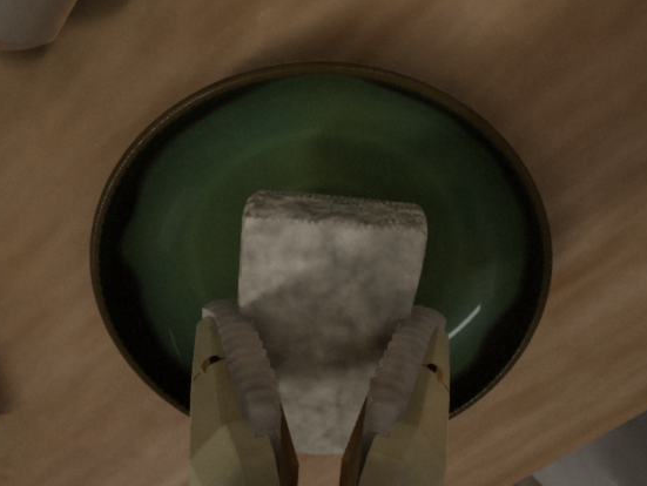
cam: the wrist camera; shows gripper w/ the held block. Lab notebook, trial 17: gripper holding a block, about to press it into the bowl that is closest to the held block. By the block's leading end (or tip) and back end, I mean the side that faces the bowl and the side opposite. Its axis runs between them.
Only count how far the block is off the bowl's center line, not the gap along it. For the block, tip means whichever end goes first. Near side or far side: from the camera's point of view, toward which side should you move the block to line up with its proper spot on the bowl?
Near side
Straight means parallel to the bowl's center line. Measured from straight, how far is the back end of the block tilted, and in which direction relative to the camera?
4.3°, toward the camera
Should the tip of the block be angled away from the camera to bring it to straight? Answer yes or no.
no
